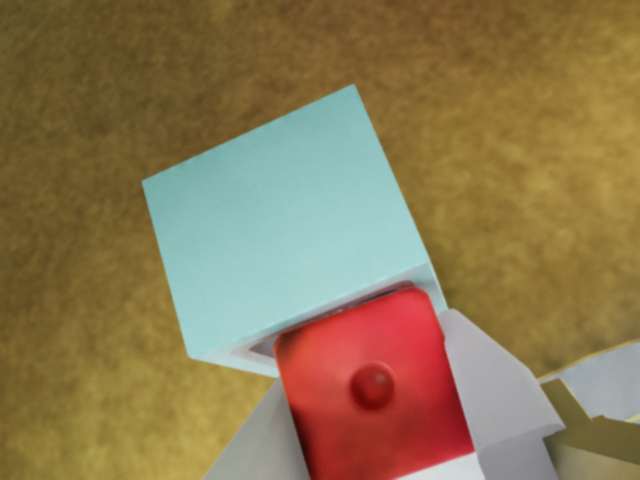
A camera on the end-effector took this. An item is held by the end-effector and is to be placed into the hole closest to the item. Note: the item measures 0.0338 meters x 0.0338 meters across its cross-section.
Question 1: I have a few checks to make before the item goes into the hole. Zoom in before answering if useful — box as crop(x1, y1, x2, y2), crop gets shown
crop(190, 130, 540, 480)
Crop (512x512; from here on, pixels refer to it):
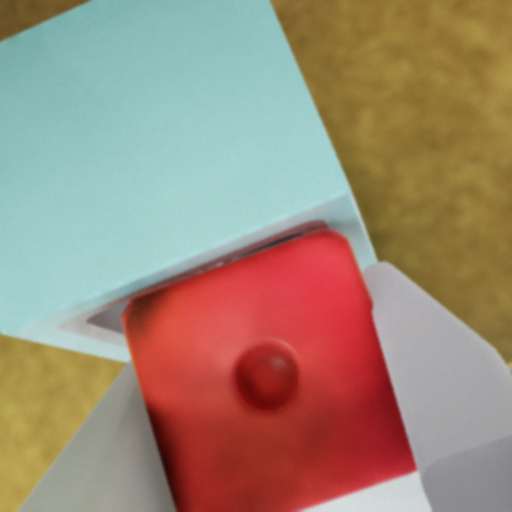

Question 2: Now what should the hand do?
Twist the item 5° counterclockwise, as seen from its tail end. Shift the item 4.2 mm left and 4.6 mm farther from the camera. Then push it straight in.

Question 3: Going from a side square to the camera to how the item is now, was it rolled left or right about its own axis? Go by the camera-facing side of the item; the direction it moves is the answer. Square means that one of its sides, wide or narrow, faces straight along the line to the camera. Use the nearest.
left

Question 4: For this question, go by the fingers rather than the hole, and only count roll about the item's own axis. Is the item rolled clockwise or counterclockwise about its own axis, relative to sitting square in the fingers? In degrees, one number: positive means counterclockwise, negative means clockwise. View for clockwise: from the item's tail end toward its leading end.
-5
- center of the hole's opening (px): (216, 293)
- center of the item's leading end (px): (240, 281)
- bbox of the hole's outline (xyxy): [79, 229, 329, 342]
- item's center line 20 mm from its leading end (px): (283, 408)
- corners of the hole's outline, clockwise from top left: (79, 320), (301, 229), (329, 270), (149, 342)
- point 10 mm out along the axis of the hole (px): (237, 353)

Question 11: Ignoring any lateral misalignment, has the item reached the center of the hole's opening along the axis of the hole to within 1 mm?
yes
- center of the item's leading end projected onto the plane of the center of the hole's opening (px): (239, 278)
